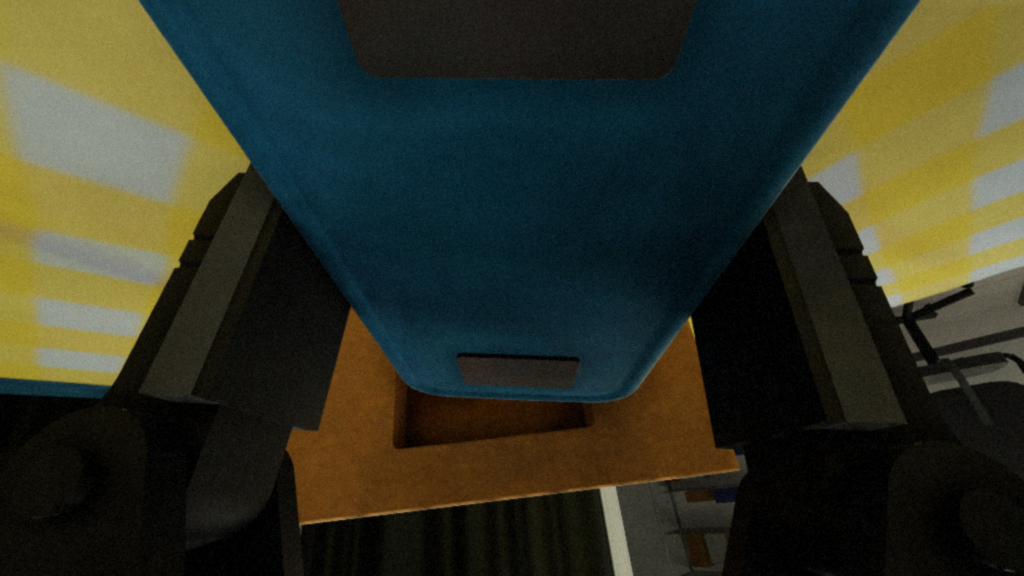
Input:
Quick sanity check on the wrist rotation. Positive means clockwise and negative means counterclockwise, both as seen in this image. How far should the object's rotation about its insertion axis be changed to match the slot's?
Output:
-9°
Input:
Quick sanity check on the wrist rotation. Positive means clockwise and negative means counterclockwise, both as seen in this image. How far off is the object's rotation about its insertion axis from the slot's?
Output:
9°
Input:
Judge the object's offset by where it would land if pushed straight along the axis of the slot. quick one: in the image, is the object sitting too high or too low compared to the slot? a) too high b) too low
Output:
a
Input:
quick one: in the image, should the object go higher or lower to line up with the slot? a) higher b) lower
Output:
b
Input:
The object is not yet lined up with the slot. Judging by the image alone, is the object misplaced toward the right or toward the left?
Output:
Toward the right
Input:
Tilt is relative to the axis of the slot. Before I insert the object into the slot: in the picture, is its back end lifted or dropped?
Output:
Lifted
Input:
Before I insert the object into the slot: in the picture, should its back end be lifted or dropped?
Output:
Dropped
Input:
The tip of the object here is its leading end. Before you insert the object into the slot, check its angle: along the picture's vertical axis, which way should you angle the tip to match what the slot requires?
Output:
Up
